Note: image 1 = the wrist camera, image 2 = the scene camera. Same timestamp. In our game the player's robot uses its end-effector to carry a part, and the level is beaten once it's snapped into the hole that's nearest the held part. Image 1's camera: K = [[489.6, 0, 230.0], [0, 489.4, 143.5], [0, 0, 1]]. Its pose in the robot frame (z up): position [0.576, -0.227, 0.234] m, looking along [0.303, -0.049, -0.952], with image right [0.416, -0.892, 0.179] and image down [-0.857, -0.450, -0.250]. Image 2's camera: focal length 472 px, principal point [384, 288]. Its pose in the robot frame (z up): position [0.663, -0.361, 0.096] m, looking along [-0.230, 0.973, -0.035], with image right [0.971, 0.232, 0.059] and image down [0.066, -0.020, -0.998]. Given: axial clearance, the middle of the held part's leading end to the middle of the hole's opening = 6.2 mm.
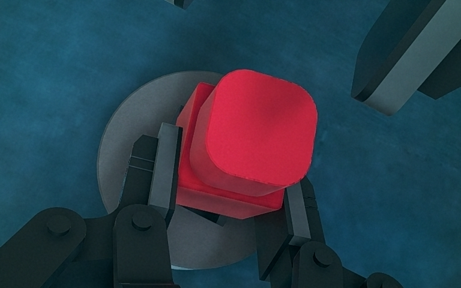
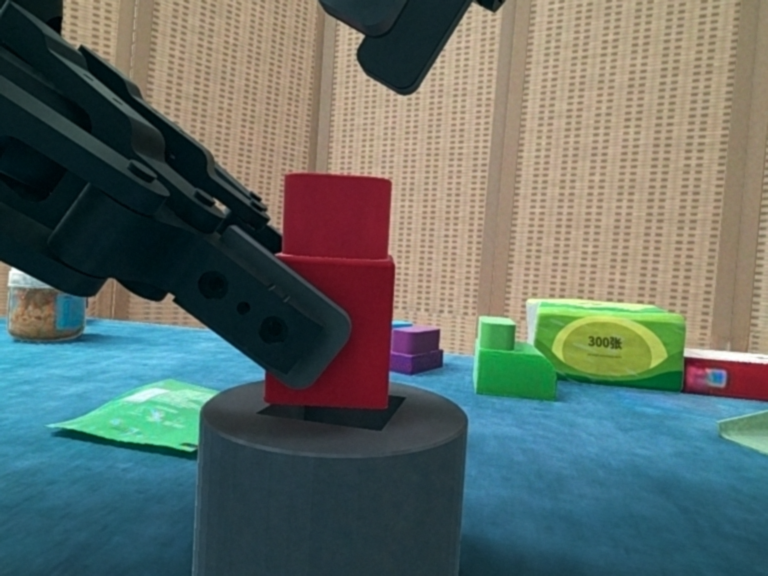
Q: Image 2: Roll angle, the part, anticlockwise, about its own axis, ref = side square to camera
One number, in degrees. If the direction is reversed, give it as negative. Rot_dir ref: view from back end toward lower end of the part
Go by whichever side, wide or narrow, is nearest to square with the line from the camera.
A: -5.1

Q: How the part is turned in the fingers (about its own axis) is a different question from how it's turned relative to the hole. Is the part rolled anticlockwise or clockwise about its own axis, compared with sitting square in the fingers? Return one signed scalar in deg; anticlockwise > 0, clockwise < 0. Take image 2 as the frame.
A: -0.9

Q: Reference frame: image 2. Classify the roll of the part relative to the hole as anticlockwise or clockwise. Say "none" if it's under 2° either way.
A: anticlockwise

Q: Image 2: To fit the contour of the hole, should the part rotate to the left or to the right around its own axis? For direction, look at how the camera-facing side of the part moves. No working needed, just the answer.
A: left

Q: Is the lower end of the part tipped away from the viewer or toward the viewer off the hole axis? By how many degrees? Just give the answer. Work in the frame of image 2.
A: 5.4° away

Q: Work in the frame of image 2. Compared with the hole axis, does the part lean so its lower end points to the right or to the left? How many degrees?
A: 0.7° right

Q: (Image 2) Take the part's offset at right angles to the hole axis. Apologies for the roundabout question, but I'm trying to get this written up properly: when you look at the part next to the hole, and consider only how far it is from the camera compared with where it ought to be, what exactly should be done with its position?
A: Move it farther from the camera

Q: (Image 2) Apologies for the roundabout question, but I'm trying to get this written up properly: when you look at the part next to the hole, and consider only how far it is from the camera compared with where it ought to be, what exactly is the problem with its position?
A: It's too close to the camera

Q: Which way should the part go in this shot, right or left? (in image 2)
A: It should go right.

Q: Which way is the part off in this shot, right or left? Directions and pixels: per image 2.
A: It's off to the left.

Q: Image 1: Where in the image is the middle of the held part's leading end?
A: [210, 167]

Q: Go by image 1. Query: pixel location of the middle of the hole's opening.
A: [201, 164]

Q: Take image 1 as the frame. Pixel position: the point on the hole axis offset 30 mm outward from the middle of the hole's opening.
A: [213, 144]

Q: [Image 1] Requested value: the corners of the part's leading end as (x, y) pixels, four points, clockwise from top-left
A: [177, 115], [259, 137], [243, 220], [157, 200]

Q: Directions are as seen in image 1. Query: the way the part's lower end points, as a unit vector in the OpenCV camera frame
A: [-0.27, 0.22, 0.94]

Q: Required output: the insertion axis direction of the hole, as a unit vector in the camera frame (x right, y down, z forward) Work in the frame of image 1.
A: [-0.18, 0.25, 0.95]

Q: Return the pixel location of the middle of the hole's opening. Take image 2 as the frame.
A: [337, 404]

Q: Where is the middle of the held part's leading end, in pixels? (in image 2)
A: [331, 385]

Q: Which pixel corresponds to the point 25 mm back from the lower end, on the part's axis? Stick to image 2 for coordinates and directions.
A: [335, 299]

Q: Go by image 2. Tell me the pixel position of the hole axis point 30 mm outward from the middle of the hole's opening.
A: [343, 302]

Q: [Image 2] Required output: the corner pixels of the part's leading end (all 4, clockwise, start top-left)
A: [287, 366], [386, 371], [387, 409], [263, 403]

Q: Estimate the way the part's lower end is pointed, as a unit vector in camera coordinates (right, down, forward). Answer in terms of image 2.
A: [-0.05, 0.99, 0.13]

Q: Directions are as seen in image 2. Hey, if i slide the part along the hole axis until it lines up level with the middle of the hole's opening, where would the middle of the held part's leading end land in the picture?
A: [330, 407]

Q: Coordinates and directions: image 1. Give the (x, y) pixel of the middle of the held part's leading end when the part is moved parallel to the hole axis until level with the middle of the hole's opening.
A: [208, 170]

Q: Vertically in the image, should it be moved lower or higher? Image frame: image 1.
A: Higher

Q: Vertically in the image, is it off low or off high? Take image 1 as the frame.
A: Low

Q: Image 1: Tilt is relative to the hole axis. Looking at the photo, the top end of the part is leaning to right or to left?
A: right

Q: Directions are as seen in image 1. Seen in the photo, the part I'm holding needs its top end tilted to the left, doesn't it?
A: Yes
